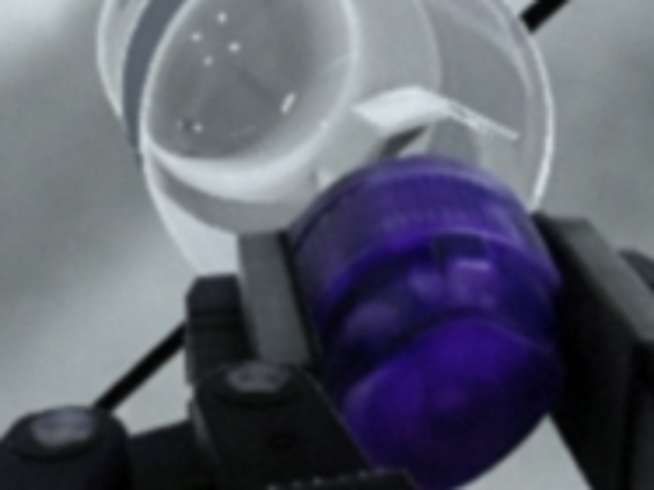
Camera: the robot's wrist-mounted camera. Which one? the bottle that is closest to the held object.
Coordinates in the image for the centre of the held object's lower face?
[407, 266]
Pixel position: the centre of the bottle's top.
[442, 201]
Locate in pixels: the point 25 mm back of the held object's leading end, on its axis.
[449, 390]
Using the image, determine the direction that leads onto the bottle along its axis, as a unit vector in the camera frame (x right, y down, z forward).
[-0.07, -0.22, 0.97]
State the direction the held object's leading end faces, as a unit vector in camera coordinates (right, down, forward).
[0.01, -0.49, 0.87]
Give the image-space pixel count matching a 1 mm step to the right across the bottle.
7.2
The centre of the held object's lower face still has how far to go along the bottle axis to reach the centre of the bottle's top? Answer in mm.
15.0 mm
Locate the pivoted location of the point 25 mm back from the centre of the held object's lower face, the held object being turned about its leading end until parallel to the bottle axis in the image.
[473, 328]
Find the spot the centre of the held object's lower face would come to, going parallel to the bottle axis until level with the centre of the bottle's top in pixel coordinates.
[376, 238]
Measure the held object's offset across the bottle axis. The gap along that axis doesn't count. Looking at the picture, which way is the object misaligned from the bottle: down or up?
Down
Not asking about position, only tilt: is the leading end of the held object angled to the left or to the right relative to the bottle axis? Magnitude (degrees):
right, 4 deg
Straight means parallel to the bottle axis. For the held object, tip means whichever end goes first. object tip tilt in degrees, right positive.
4
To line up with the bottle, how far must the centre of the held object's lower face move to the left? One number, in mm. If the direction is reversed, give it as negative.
-8.9
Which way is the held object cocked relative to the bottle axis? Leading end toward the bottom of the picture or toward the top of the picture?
up
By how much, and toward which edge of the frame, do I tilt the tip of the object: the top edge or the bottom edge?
17° toward the bottom edge
